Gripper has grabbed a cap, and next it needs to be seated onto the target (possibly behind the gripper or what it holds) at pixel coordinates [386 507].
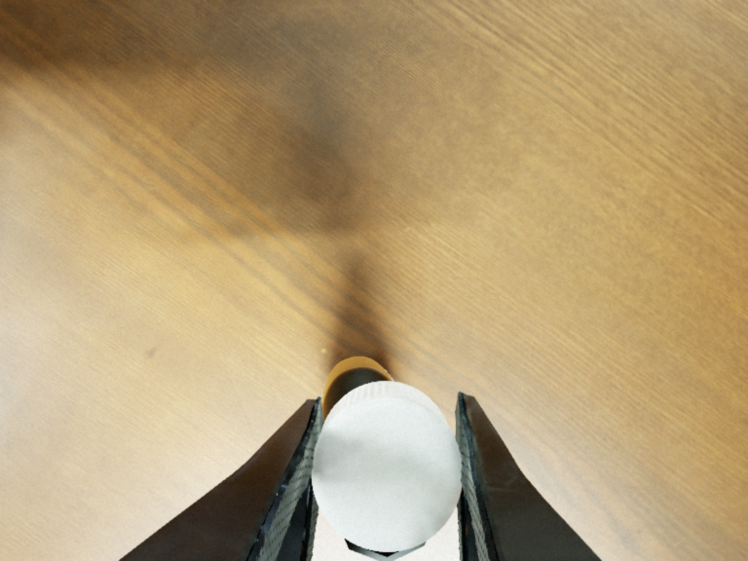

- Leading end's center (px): (385, 448)
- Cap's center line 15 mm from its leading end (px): (386, 471)
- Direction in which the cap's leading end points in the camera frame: [0.01, 0.09, 1.00]
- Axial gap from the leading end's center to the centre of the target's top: 3.7 mm
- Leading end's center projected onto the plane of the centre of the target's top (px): (384, 443)
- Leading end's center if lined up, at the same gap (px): (388, 515)
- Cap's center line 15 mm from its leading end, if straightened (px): (393, 472)
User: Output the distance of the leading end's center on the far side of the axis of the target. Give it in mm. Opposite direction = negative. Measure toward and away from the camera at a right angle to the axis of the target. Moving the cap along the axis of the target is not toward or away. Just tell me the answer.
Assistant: -14.5
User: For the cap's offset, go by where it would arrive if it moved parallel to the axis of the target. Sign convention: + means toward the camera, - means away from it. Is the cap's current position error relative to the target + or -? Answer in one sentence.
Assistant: The error is +.
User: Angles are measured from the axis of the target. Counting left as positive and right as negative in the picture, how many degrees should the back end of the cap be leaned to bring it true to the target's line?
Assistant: -5°
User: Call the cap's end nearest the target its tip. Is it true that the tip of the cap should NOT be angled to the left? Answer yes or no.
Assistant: no
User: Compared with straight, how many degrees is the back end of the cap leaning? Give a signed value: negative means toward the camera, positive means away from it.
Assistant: -2°
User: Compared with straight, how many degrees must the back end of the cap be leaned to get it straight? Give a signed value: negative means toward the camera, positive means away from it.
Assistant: +2°
